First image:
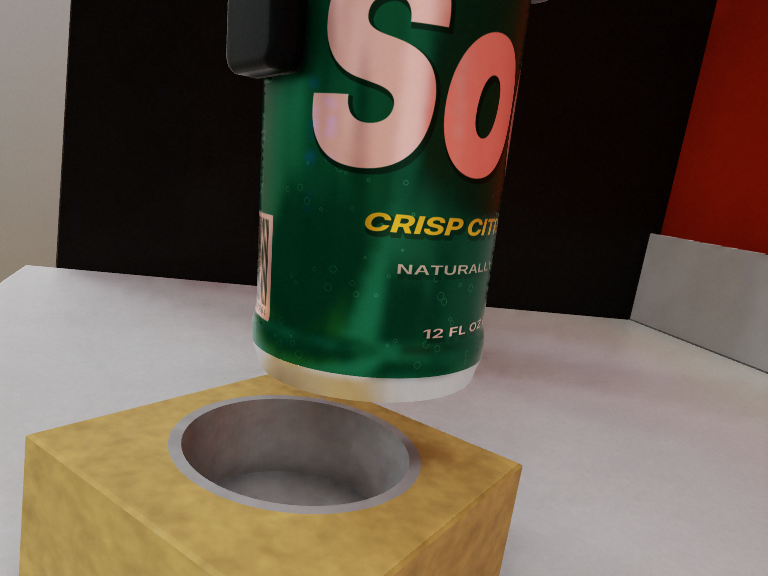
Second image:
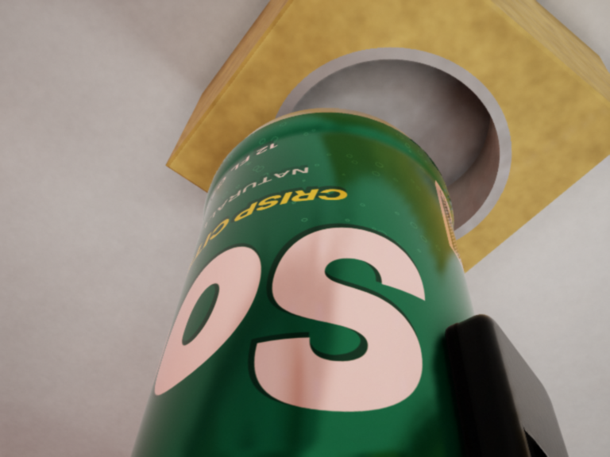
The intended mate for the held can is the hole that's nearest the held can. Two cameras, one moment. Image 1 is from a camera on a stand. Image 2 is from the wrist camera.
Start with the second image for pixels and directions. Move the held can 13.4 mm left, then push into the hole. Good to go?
Not yet. That move goes the wrong way. Tilt the held can's tail end 4° left, pivoting on its leading end. Shift the held can 13.4 mm right. Then guide it straight in.
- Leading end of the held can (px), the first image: (366, 362)
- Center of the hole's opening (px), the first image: (298, 442)
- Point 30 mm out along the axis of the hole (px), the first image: (315, 326)
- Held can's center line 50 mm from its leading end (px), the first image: (384, 151)
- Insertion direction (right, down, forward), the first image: [-0.15, 0.97, 0.18]
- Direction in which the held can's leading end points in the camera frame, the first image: [-0.09, 0.98, 0.19]
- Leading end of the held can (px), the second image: (327, 207)
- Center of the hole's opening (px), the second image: (387, 162)
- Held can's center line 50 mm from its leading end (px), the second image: (323, 367)
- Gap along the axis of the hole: 23.2 mm
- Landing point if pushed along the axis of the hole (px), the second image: (335, 157)
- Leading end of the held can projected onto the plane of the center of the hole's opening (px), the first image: (352, 451)
